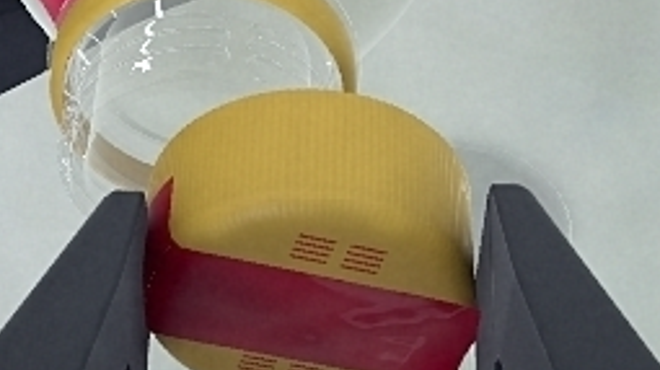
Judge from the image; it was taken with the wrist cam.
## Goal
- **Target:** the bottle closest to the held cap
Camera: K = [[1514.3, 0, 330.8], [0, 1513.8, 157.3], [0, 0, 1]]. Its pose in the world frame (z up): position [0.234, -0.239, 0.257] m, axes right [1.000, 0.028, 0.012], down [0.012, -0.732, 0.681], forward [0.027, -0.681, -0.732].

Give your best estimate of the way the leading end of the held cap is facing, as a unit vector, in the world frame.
[0.01, 0.07, -1.00]
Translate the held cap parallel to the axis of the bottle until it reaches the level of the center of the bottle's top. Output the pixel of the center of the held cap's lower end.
(309, 168)
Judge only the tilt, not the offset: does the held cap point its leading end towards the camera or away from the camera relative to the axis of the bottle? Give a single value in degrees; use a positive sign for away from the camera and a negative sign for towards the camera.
-4
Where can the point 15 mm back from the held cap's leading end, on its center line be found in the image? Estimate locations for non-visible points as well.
(307, 335)
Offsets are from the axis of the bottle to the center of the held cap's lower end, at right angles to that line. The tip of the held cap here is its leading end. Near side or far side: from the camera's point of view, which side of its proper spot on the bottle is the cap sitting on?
Near side
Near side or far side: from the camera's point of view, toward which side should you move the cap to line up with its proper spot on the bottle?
Far side
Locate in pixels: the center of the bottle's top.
(198, 181)
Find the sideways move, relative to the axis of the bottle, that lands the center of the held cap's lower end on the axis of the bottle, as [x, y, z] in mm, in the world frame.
[-10.5, -1.8, 0.0]
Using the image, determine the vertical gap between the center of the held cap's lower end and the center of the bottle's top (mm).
5 mm
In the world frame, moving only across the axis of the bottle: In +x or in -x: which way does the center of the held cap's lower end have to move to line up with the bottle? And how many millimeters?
-x, 10 mm
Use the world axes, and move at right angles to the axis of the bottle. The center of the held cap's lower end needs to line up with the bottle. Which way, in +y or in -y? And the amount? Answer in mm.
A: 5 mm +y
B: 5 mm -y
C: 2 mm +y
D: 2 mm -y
D
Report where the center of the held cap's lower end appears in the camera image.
(309, 204)
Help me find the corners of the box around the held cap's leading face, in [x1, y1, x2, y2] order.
[148, 88, 469, 302]
